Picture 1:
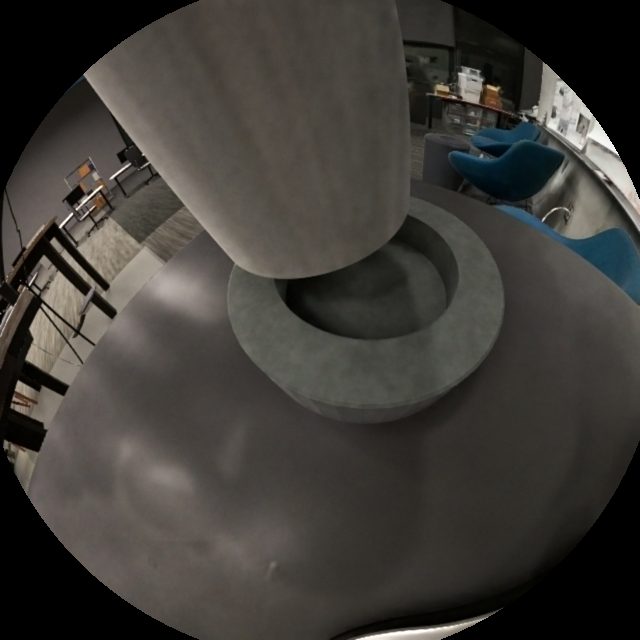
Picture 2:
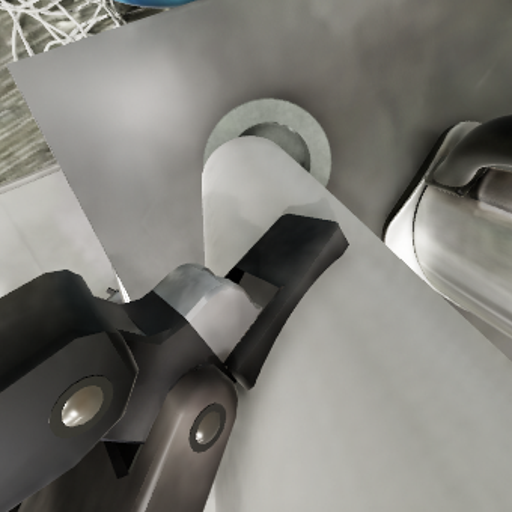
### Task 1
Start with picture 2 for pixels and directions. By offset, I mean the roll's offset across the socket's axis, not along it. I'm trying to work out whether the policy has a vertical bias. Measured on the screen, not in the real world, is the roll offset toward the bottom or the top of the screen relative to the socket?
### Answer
Bottom

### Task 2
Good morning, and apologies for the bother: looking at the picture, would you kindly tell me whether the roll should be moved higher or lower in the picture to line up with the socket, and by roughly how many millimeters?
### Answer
Higher, by 8.5 mm

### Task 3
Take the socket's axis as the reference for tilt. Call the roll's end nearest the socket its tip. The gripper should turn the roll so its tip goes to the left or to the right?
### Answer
So the tip goes to the right.

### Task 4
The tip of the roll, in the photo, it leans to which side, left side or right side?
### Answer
left

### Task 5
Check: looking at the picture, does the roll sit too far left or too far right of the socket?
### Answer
Too far left

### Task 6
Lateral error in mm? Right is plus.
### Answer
-18.5 mm

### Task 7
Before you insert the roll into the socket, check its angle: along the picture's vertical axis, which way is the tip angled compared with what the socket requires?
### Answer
Up

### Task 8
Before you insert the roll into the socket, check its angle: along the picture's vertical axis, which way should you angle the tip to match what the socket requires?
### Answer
Down
